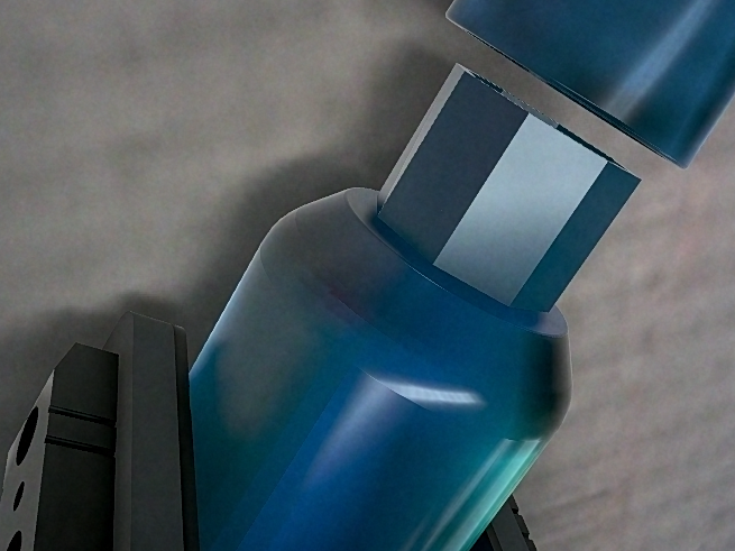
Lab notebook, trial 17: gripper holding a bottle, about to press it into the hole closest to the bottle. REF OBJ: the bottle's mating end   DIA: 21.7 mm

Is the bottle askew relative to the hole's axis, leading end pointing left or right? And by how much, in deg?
Left, 1°
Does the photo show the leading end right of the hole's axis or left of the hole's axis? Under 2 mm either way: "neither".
neither
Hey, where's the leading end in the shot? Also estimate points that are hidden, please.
(547, 119)
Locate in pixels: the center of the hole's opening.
(563, 93)
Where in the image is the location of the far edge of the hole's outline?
(563, 94)
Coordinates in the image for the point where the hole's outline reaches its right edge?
(666, 159)
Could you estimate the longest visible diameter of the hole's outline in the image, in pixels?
244 px
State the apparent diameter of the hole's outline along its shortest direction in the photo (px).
3 px
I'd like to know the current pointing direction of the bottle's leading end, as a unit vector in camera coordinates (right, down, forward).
[0.50, -0.82, -0.28]
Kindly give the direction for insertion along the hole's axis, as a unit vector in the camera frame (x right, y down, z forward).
[0.52, -0.81, -0.29]
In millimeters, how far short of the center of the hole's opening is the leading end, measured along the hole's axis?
3 mm
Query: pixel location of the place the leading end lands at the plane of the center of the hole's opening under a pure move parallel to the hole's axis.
(564, 93)
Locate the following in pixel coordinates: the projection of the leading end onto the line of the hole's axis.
(546, 119)
